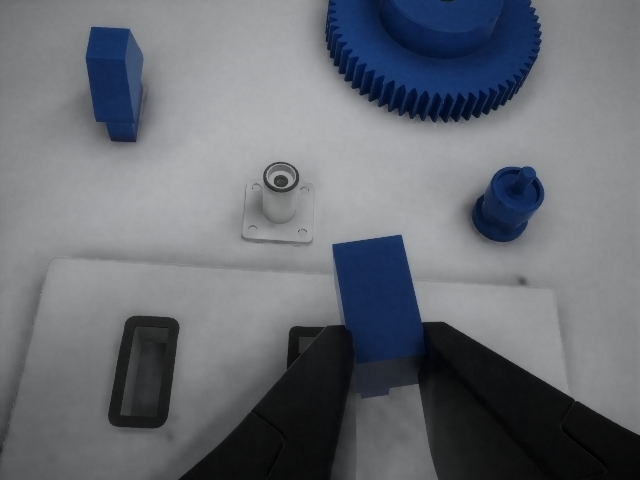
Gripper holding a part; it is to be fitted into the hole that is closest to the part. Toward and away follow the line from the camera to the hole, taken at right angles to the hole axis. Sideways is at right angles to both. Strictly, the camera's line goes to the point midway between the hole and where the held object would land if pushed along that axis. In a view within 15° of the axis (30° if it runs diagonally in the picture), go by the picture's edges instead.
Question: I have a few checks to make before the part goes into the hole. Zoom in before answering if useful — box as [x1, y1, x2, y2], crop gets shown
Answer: [250, 240, 480, 470]
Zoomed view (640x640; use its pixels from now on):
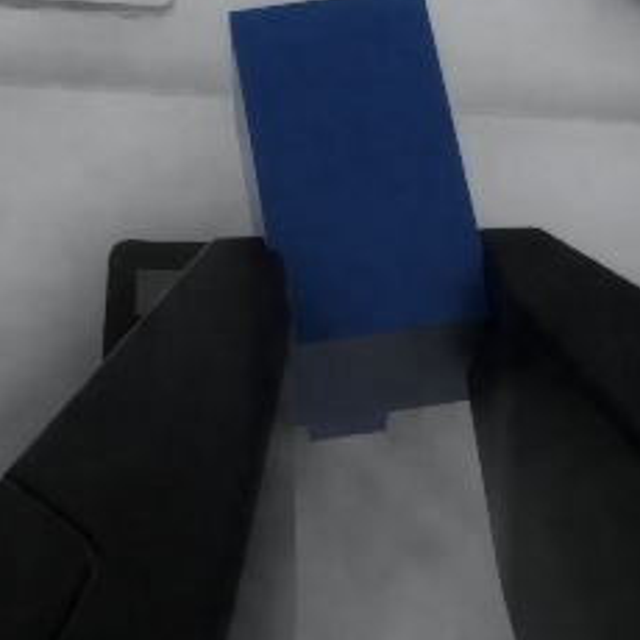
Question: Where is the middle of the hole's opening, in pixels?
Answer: [195, 384]
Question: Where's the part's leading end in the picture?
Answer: [343, 309]
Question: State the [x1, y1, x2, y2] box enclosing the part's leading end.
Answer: [270, 193, 411, 442]
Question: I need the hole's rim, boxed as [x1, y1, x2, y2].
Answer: [129, 268, 258, 506]
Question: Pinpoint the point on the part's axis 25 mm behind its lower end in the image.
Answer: [356, 172]
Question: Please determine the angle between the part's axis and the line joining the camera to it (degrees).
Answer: 19 degrees
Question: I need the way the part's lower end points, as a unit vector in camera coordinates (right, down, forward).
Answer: [0.04, 0.47, 0.88]
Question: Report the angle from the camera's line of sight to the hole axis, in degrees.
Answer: 17 degrees
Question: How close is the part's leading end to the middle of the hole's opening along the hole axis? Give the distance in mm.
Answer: 13.3 mm
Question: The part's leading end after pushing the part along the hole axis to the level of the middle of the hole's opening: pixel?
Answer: [316, 365]
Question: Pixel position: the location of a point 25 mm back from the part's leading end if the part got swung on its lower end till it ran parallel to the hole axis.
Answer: [410, 173]
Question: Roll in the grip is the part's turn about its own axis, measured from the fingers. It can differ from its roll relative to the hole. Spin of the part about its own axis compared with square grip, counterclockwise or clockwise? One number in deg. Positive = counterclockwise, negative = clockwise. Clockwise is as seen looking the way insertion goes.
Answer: +6
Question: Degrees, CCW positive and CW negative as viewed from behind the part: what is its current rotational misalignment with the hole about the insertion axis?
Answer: 8°
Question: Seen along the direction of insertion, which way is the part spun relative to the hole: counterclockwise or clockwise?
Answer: It's spun counterclockwise.
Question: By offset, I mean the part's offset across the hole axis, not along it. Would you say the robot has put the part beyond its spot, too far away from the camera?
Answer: Yes
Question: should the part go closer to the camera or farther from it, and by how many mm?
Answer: closer to the camera, 5.2 mm
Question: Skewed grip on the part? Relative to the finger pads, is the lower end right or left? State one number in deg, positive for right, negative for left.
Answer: +1
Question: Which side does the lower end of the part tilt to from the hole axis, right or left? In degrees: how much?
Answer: right, 7 degrees
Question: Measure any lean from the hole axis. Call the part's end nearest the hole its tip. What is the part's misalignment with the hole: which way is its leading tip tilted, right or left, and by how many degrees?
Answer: Right, 7 degrees
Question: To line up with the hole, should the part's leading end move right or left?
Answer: left
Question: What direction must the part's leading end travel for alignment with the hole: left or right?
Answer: left
